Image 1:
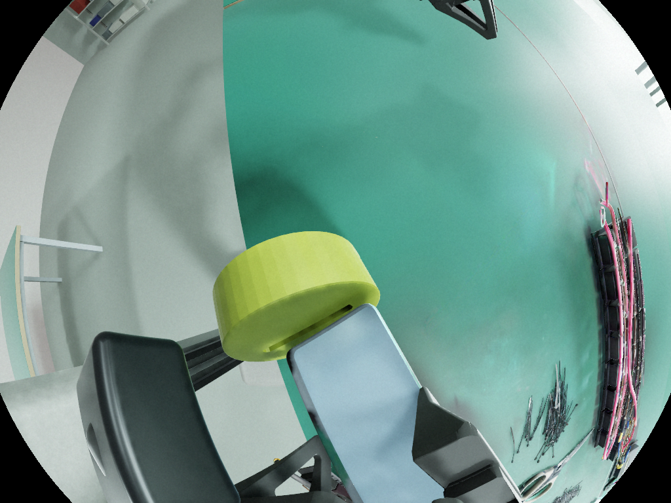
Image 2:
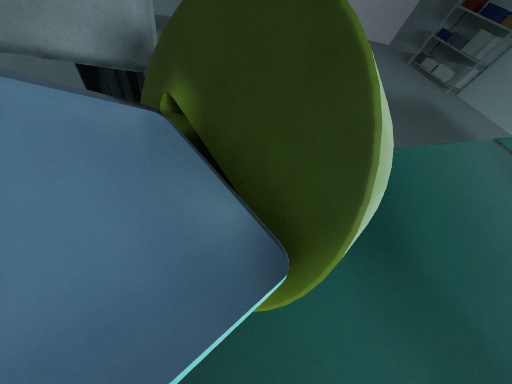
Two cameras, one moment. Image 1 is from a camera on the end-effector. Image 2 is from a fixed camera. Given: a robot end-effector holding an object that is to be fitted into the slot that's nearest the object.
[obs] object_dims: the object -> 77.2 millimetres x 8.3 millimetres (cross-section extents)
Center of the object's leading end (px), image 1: (324, 328)
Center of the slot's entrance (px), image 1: (305, 331)
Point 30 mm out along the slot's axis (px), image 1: (320, 367)
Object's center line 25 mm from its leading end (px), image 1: (339, 360)
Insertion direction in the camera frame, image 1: [-0.39, -0.74, 0.54]
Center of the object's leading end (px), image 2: (210, 173)
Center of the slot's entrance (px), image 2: (199, 154)
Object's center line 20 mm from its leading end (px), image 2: (145, 175)
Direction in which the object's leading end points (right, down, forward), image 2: [0.60, -0.10, 0.79]
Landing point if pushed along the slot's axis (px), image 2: (227, 173)
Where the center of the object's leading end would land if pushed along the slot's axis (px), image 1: (320, 319)
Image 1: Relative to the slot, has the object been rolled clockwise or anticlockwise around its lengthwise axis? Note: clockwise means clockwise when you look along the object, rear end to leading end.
Anticlockwise
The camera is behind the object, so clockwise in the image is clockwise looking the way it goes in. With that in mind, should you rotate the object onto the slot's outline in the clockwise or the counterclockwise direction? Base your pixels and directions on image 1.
Rotate it in the clockwise direction.
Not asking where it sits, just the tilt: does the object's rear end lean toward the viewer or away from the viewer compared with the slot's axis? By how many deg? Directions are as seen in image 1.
1 degree toward
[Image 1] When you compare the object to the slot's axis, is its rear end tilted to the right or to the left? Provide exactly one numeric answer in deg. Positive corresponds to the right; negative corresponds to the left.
1
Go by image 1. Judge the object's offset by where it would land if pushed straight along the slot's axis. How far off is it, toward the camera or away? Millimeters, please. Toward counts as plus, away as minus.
+11 mm
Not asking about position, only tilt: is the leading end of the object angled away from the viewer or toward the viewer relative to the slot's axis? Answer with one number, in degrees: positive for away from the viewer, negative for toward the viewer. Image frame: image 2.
1
